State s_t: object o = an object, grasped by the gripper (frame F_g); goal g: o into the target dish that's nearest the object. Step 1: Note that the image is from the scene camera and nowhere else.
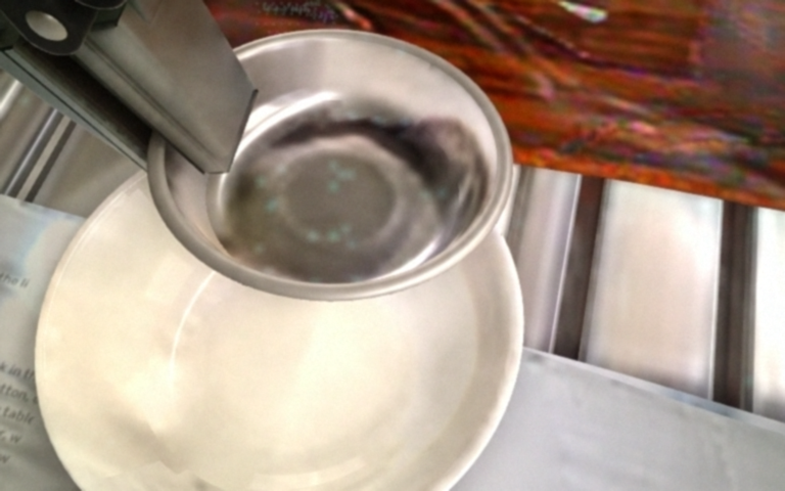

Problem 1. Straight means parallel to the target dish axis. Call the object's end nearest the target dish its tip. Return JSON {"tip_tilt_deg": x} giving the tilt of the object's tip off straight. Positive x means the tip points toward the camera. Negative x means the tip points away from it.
{"tip_tilt_deg": 5.8}

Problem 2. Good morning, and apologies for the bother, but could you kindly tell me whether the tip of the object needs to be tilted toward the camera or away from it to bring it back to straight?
Away

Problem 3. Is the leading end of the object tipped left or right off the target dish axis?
left

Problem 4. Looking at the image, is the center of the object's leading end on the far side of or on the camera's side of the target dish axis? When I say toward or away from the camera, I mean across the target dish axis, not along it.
far side

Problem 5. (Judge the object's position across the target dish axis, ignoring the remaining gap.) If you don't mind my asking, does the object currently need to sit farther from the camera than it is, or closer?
closer
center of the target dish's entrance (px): (279, 306)
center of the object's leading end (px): (334, 197)
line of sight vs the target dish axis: 24.7 degrees
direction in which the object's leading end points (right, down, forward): [-0.06, 0.57, 0.82]
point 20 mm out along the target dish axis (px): (260, 265)
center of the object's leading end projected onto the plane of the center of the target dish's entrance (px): (341, 237)
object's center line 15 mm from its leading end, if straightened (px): (325, 153)
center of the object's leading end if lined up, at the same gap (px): (263, 272)
